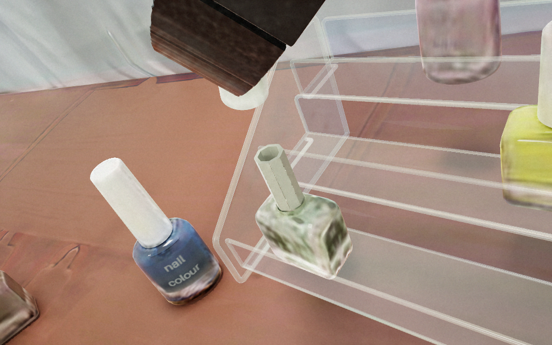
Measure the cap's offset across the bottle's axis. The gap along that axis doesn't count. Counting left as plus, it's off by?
-1 mm
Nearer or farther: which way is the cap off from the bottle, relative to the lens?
Nearer
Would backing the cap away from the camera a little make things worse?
No
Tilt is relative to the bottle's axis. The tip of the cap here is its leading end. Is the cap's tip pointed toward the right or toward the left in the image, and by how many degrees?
Toward the left, 12.3°
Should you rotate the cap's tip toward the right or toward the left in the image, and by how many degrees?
Toward the right, 12.3°
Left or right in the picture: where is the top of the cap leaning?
Right
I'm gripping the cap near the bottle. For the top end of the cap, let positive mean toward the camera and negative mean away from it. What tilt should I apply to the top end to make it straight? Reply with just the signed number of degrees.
-18.1
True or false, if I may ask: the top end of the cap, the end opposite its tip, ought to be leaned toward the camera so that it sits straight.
False
